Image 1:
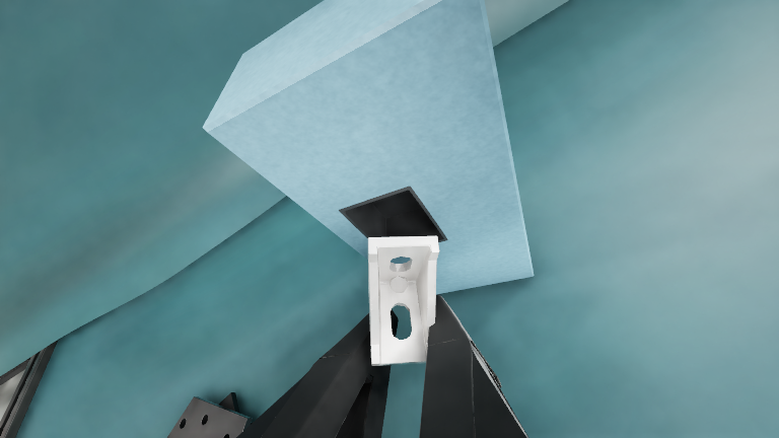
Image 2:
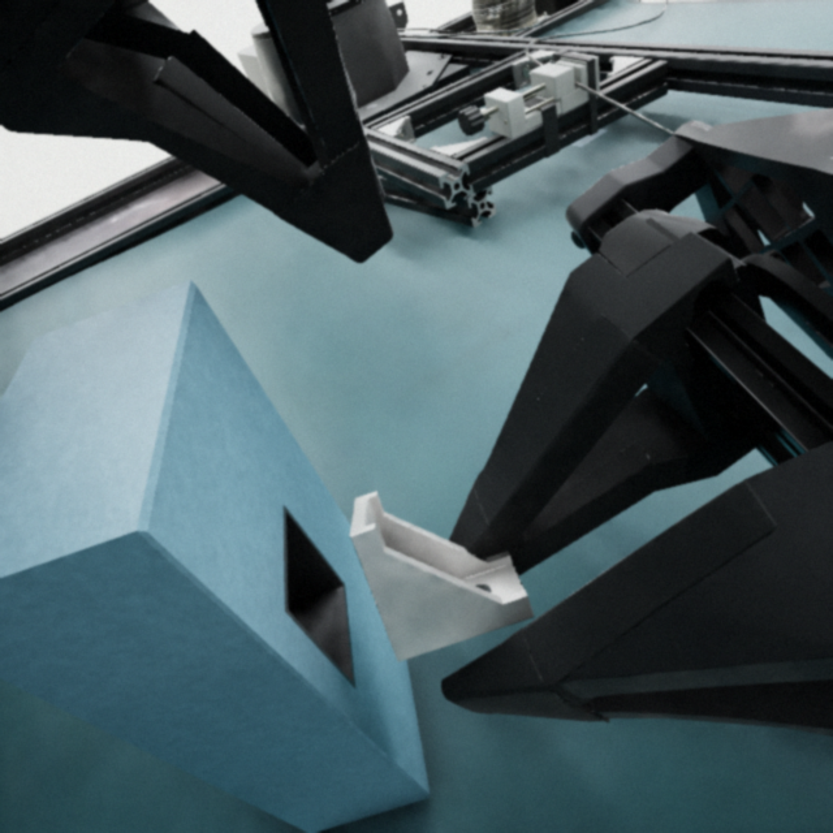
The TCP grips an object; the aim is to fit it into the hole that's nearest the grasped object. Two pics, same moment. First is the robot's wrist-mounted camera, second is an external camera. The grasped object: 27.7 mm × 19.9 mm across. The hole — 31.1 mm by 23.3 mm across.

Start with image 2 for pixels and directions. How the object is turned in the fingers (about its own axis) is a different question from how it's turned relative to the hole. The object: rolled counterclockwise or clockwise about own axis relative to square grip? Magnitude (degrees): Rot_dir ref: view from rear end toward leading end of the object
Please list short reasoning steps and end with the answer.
Across its leading end, its midline runs from (352, 515) to (396, 632)
Square in the fingers, that would run from (353, 538) to (393, 607)
So it's rolled about 29° clockwise
=> Clockwise, 29 degrees
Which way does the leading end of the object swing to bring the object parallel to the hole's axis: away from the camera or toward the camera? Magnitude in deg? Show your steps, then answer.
If it were straight, the object would be seen about 78° from end-on
It's seen about 80° from end-on
Its rear end leans 80 - 78 = 2° away from the camera, so its leading end points toward the camera
=> Away, 2 degrees
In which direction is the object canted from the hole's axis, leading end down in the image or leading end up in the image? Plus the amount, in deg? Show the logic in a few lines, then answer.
Leading end at (375, 575)
20 mm back along its center line: (469, 545)
If it were straight, that would be at (468, 544)
The difference has a component of 1.1 px down in the image
At about 5.12 px/mm, that's 1.1 / 5.12 = 0.2 mm
Its rear end leans asin(0.2 / 20) = 1° that way, so its leading end points up in the image
=> Up, 1 degree
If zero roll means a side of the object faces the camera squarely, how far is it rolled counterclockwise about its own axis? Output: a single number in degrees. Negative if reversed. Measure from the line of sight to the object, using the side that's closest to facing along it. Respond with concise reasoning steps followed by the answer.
Across its leading end, its midline runs from (352, 515) to (396, 632)
Square to the camera, that would run from (356, 509) to (394, 645)
So it's rolled about 27° counterclockwise
=> +27
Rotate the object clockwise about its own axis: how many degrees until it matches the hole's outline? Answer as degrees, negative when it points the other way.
-28
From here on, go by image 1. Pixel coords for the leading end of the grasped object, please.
(399, 258)
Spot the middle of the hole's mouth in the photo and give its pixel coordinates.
(396, 226)
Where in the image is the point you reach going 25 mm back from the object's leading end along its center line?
(406, 346)
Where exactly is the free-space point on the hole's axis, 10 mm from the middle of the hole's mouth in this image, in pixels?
(398, 253)
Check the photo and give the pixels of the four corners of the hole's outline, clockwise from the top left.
(341, 212), (411, 188), (444, 239), (386, 253)
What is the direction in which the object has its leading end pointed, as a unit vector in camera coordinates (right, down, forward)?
[-0.05, -0.84, 0.55]
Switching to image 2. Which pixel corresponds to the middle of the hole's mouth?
(320, 596)
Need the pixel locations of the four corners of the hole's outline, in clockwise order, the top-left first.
(286, 508), (343, 584), (353, 681), (288, 613)
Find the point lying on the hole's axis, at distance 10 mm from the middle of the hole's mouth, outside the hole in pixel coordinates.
(366, 581)
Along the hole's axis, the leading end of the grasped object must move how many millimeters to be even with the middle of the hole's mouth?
12.1 mm
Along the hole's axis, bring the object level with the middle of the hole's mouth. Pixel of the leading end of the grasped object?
(319, 594)
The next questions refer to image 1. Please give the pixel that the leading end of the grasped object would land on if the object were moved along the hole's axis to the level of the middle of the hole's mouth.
(397, 225)
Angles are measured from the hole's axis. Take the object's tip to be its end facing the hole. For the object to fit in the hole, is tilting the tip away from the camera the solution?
Yes
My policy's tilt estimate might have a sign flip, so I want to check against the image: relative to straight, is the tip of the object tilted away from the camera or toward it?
The tip is tilted toward the camera.
